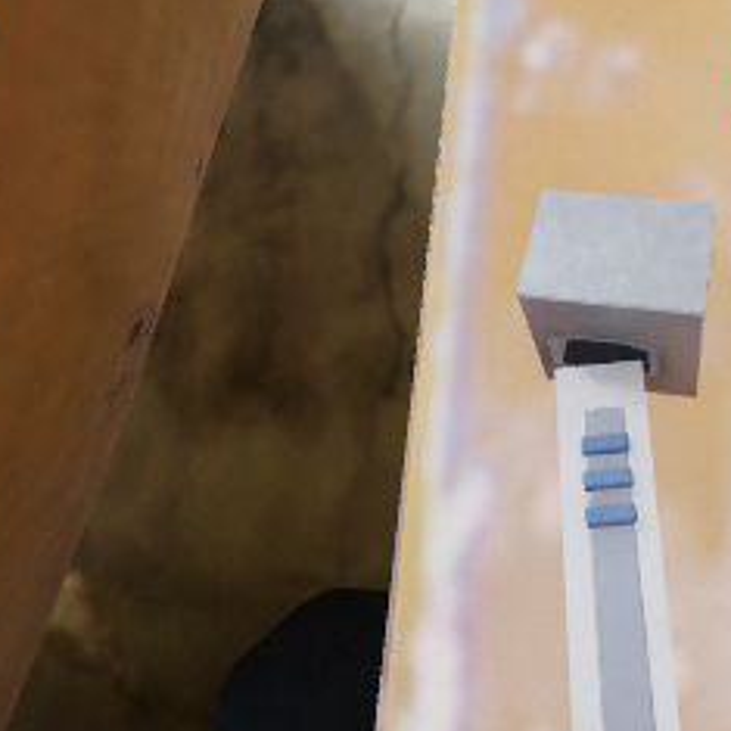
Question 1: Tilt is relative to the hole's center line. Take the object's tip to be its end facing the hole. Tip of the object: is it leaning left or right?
Left.
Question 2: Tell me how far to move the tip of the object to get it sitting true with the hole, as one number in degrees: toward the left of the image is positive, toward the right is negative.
-14°
